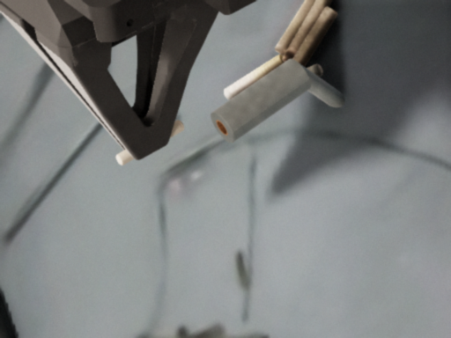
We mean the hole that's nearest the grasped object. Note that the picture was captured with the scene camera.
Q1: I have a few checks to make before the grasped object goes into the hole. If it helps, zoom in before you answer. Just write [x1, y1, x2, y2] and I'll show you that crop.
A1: [100, 60, 250, 210]
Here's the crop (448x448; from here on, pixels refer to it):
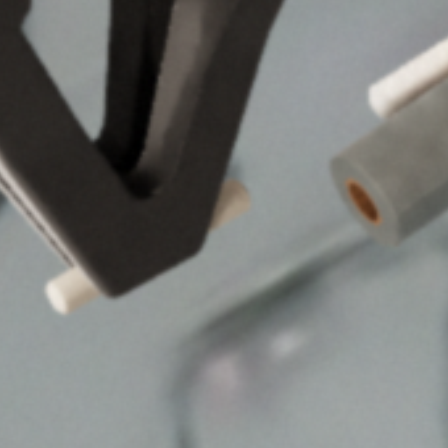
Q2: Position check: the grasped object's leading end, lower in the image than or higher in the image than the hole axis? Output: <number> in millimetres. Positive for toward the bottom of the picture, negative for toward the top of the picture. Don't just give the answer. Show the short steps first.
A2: Leading end at (242, 193), hole at (363, 202)
Gap along the axis ≈ 12.6 mm
Pushed straight in, it lands at (322, 138)
Its miss has a component of 76.0 px toward the top of the picture
Scale that way ≈ 8.05 px/mm
Offset = 76.0 / 8.05 = 9.4 mm
Final answer: -9.4
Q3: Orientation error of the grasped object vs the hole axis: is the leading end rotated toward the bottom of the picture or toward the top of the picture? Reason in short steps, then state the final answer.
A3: Leading end at (242, 193)
20 mm back along its center line: (109, 268)
If it were straight, that would be at (113, 281)
The difference has a component of 12.2 px toward the top of the picture
At about 8.19 px/mm, that's 12.2 / 8.19 = 1.5 mm
Its tail end leans asin(1.5 / 20) = 4° that way, so its leading end points toward the bottom of the picture
Final answer: down
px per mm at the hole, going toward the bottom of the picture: 8.0
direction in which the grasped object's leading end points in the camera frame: [0.80, -0.47, 0.37]
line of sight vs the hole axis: 72°
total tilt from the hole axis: 6°
